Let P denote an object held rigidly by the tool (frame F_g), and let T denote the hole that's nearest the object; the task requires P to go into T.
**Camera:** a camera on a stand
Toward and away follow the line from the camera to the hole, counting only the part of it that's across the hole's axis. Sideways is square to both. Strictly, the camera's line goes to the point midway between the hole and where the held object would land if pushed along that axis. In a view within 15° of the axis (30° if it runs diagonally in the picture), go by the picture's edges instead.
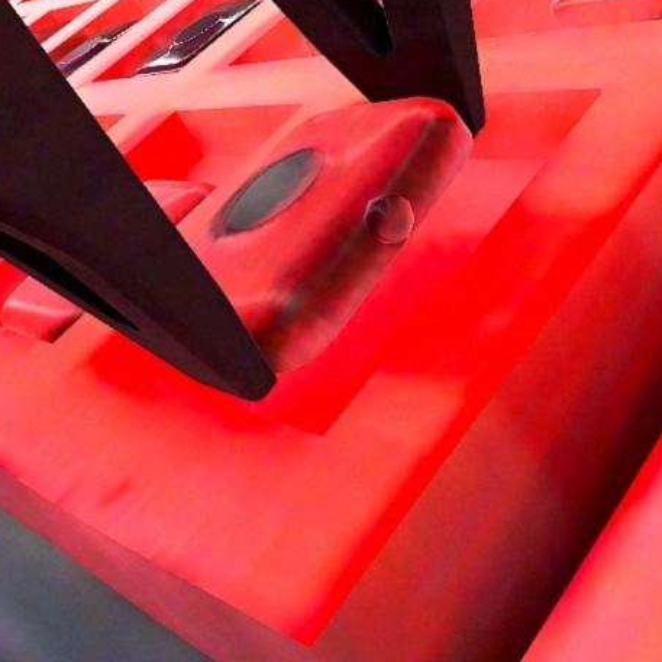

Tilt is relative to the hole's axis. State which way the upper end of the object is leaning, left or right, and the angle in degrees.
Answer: Left, 5 degrees
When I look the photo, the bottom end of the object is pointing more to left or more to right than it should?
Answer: right
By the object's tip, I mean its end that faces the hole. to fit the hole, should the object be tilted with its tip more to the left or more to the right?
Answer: left
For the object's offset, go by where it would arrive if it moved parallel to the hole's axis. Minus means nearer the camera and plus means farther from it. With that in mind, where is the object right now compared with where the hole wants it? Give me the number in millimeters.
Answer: -6.6 mm
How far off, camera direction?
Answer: 6.6 mm too close to the camera.
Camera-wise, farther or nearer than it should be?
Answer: Nearer
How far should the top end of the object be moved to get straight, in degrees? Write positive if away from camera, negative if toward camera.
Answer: -2°
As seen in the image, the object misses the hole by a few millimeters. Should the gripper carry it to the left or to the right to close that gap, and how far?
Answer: To the right, 5.2 mm
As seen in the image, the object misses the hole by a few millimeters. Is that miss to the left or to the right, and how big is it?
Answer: To the left, 5.2 mm
